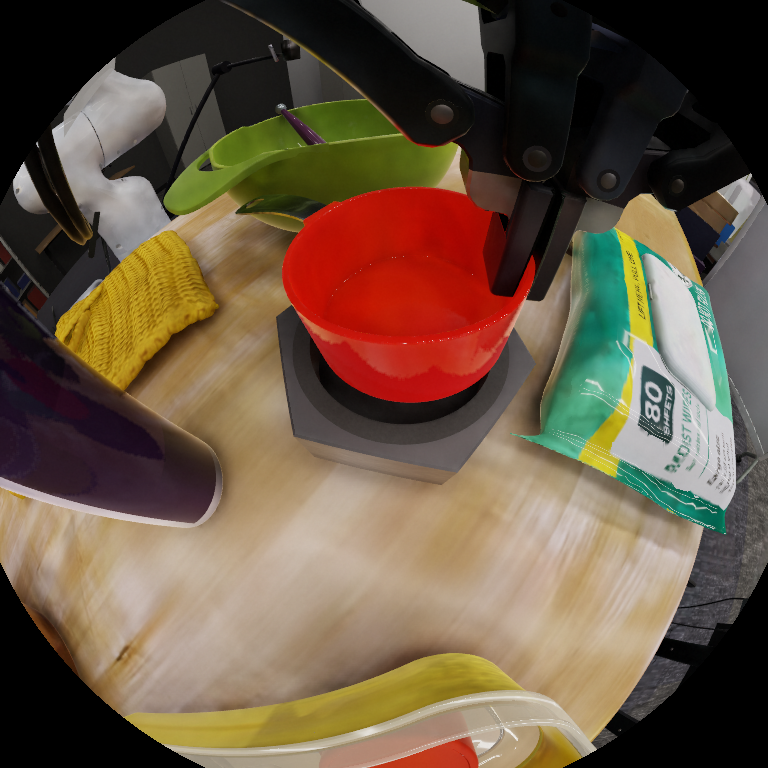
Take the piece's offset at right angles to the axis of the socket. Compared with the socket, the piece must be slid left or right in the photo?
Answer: Left

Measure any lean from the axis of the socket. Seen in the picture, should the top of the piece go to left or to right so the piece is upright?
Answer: right

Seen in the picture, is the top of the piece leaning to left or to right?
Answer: left

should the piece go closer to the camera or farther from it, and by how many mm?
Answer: farther from the camera, 1.6 mm

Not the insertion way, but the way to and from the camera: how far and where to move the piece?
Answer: 1.6 mm farther from the camera

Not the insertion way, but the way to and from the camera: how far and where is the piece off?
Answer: 1.6 mm too close to the camera
